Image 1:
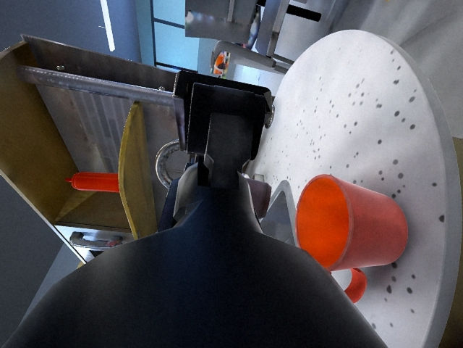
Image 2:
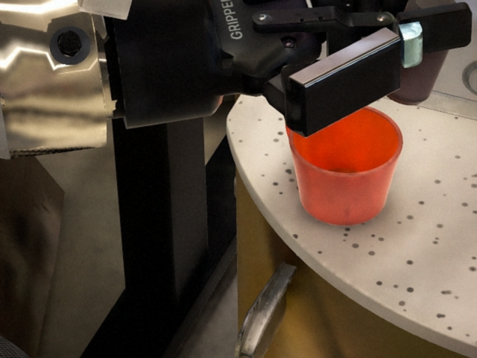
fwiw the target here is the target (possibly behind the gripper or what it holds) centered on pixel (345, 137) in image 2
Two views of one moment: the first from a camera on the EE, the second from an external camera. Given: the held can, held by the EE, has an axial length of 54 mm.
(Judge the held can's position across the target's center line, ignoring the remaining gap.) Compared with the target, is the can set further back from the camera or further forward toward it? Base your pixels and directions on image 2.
Further back
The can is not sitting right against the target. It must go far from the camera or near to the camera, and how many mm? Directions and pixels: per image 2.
Near to the camera, by 12.4 mm.
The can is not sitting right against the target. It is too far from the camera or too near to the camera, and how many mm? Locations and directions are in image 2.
Too far from the camera, by 12.4 mm.
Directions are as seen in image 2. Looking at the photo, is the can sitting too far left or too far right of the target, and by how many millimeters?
Too far right, 26.7 mm
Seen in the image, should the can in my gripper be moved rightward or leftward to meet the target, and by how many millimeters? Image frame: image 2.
Leftward, 26.7 mm
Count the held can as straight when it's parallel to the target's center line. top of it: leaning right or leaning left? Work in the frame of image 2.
right
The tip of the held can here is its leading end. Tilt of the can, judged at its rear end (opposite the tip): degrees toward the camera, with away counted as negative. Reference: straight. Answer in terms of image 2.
-4°
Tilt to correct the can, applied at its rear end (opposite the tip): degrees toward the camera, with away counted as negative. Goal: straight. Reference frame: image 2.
4°
